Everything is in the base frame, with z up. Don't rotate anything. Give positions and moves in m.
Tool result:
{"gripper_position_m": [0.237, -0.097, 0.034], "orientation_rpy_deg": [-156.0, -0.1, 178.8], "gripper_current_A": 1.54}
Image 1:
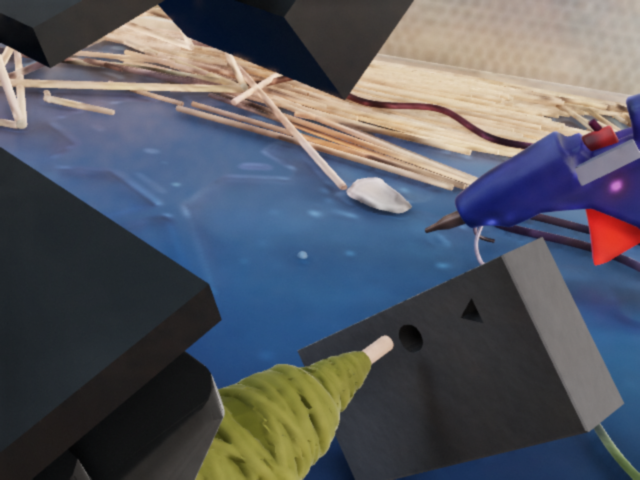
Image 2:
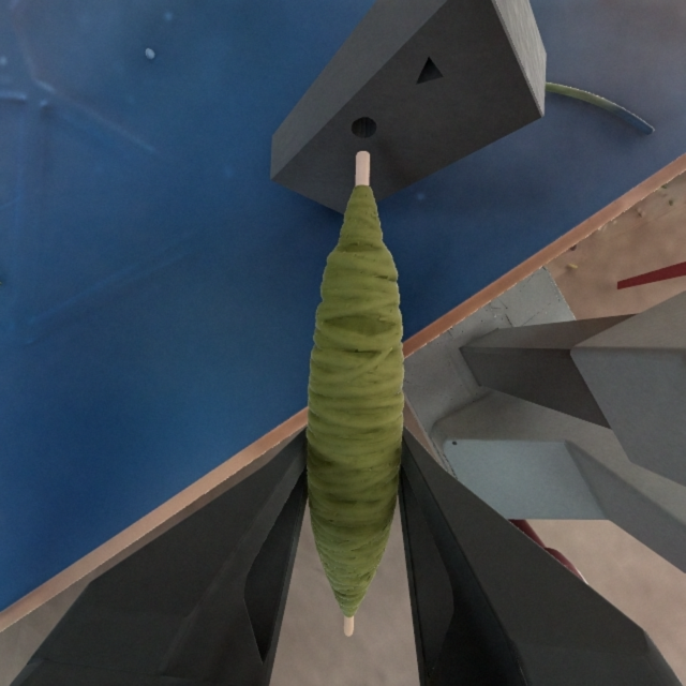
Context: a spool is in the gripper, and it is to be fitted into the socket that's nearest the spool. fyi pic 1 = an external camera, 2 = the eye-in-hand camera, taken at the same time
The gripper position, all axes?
[0.237, -0.097, 0.034]
